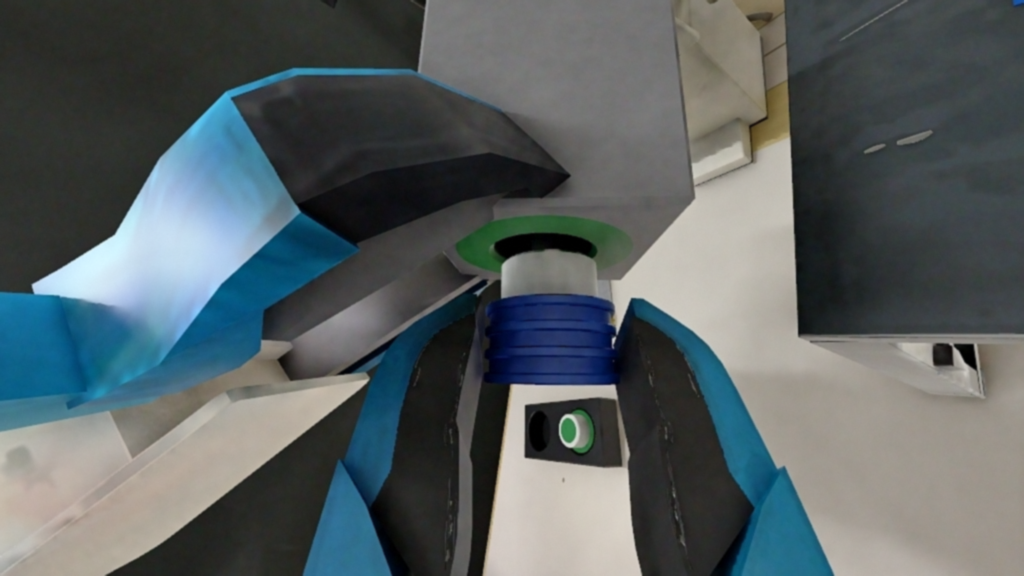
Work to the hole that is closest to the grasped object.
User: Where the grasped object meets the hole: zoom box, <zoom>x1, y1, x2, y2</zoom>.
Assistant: <zoom>460, 170, 670, 380</zoom>
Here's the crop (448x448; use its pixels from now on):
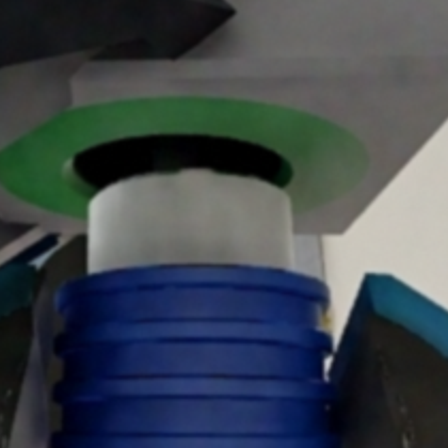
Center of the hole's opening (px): (174, 177)

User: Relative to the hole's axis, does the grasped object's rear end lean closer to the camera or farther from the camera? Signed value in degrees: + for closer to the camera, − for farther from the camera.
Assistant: 1

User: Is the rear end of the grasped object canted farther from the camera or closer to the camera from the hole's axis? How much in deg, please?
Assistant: 1° closer
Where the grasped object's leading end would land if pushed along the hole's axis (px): (187, 184)
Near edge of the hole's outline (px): (172, 134)
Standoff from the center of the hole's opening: 0.0032 m
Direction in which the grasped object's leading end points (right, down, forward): [0.01, -0.97, 0.25]
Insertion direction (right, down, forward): [0.02, -0.97, 0.23]
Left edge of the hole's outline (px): (66, 179)

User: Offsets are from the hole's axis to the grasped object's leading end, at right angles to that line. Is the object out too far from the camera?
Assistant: Yes

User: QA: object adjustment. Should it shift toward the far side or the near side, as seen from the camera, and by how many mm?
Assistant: Near side, 3.2 mm
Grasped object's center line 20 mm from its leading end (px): (190, 325)
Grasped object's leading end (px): (188, 202)
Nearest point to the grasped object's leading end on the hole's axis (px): (174, 196)
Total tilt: 1°
